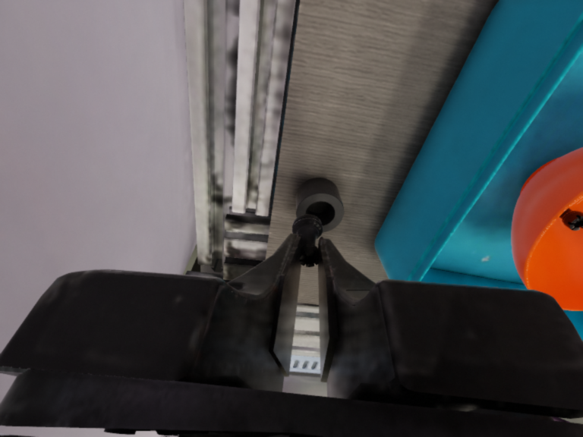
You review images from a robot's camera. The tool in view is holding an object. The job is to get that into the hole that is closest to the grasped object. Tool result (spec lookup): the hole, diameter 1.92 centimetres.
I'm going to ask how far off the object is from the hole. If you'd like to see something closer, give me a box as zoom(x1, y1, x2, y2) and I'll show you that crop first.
zoom(260, 170, 360, 270)
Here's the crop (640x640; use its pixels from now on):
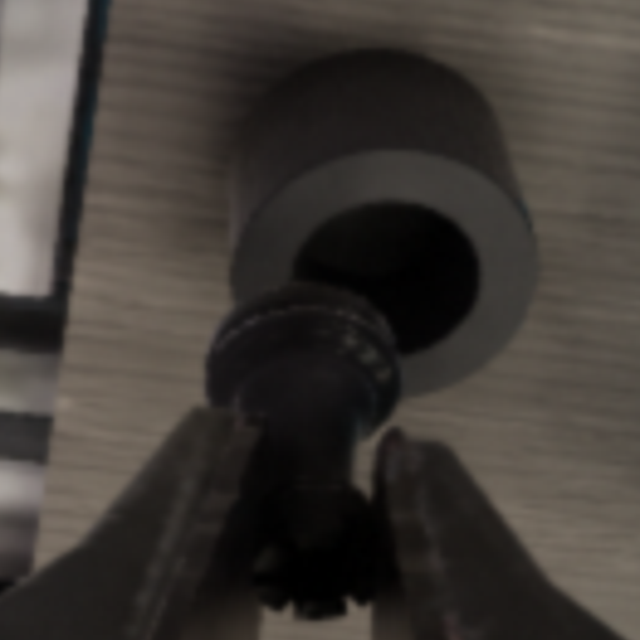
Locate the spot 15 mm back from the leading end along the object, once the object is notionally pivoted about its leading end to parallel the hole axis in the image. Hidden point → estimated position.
[308, 454]
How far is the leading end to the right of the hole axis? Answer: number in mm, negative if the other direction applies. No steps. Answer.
-8.9
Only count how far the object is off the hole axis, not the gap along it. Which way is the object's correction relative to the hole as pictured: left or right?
Right
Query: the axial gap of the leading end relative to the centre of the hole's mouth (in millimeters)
17.1
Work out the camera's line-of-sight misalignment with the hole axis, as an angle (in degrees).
33.6
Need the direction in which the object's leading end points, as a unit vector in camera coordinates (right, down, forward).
[-0.01, -0.64, 0.76]
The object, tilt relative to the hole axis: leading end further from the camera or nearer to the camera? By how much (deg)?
6.1° nearer
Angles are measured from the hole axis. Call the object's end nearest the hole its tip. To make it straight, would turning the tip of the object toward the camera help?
No
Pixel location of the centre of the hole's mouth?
[385, 282]
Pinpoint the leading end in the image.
[300, 352]
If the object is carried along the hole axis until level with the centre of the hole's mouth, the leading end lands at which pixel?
[292, 253]
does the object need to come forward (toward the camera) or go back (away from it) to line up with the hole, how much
back, 4.7 mm
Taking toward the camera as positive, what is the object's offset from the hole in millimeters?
4.7 mm
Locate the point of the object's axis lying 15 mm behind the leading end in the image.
[309, 468]
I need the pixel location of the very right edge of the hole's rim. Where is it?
[480, 270]
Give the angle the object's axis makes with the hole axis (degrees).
6.1
